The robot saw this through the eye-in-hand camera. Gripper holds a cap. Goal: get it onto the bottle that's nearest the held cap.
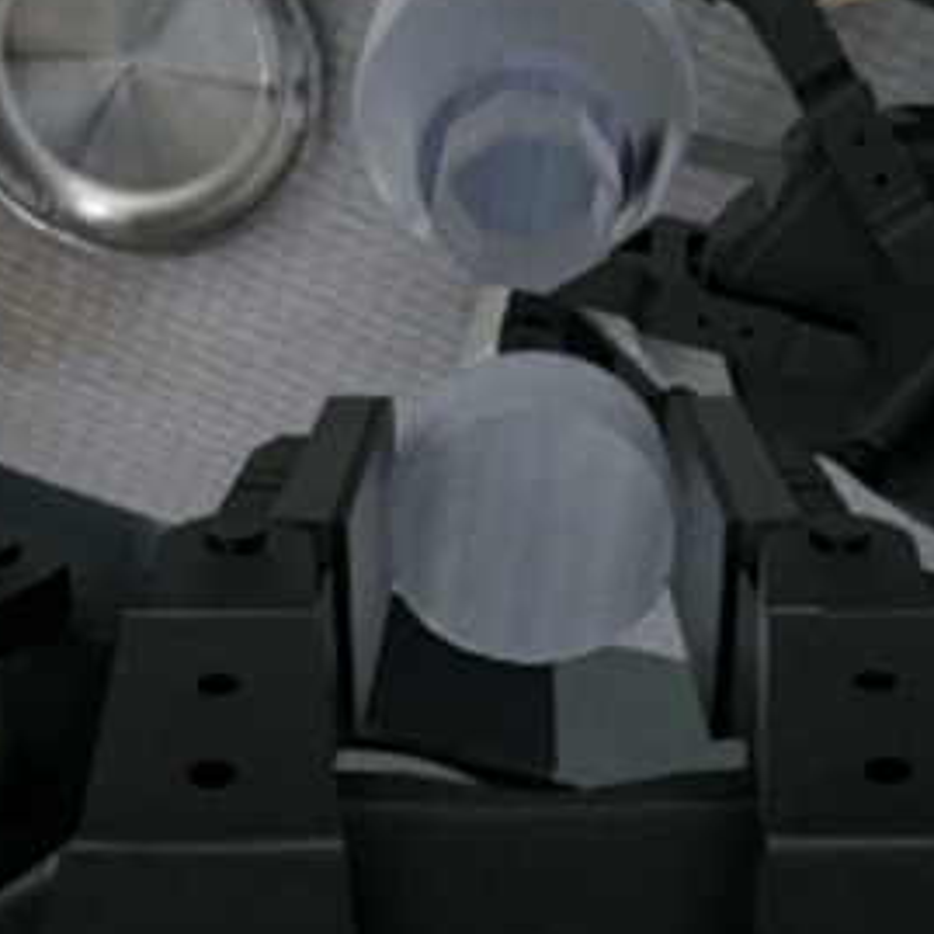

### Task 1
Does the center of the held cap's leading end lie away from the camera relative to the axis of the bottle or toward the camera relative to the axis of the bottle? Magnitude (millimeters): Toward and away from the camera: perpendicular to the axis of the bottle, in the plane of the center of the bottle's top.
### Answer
Away, 15 mm

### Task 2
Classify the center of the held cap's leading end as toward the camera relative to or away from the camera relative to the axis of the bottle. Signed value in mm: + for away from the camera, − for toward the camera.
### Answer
15

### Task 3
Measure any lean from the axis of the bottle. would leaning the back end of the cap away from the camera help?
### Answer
yes
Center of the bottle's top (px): x=527, y=212
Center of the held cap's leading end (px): x=531, y=480
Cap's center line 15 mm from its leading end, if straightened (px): x=533, y=568
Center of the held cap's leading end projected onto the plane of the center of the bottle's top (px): x=527, y=309
